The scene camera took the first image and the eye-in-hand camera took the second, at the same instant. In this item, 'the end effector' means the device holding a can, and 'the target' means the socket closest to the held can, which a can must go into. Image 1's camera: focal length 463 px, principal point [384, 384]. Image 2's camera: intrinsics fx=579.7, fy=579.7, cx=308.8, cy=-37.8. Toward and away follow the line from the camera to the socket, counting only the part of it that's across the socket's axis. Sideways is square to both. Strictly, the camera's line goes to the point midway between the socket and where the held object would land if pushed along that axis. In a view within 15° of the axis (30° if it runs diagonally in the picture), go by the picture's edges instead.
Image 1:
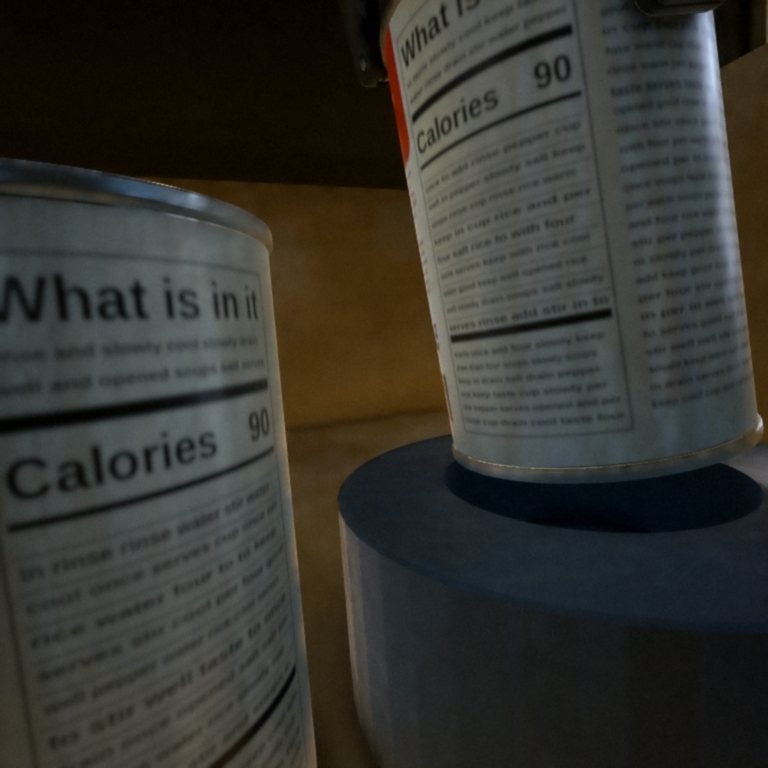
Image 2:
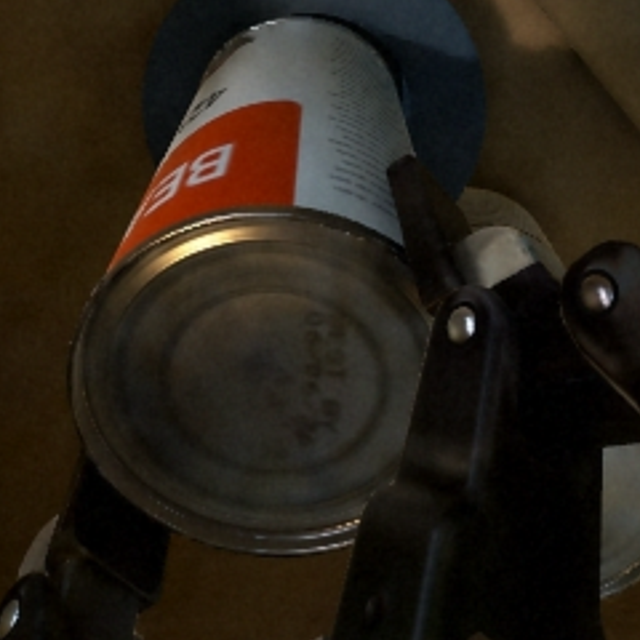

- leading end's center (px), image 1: [588, 434]
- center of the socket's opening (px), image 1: [583, 473]
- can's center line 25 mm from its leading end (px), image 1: [575, 345]
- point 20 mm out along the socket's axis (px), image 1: [581, 400]
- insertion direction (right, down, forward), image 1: [0.07, 0.99, 0.10]
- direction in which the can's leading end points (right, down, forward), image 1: [0.19, 0.98, 0.10]
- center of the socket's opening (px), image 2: [311, 110]
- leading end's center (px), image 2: [298, 113]
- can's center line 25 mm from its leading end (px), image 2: [295, 148]
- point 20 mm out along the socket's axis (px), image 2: [308, 129]
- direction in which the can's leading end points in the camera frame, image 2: [0.02, -0.20, 0.98]
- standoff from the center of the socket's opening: 10 mm
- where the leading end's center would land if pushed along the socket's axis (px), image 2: [300, 104]
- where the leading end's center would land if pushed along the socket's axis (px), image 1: [589, 468]

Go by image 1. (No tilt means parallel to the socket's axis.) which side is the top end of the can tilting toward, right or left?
left

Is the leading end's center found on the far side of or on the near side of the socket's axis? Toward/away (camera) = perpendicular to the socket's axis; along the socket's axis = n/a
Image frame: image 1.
far side

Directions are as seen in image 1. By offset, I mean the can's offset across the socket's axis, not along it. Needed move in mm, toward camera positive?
4 mm
